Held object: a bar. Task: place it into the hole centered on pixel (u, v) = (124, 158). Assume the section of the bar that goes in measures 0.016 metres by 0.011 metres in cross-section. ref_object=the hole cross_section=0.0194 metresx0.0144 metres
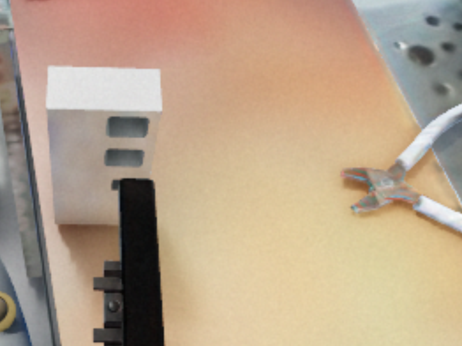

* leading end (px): (135, 183)
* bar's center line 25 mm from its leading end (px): (137, 229)
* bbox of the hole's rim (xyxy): [104, 148, 145, 167]
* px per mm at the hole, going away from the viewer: 1.2
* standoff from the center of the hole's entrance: 2.31 cm
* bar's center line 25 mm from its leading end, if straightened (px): (137, 230)
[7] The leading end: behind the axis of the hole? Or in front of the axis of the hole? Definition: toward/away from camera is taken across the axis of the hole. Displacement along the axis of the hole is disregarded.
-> in front
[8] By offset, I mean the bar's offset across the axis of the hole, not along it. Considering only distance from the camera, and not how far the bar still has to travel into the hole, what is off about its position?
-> It is too close to the camera
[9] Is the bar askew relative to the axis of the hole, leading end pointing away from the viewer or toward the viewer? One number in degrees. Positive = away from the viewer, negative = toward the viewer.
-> 3
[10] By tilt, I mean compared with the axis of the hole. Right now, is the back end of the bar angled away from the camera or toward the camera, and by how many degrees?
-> Toward the camera, 3 degrees
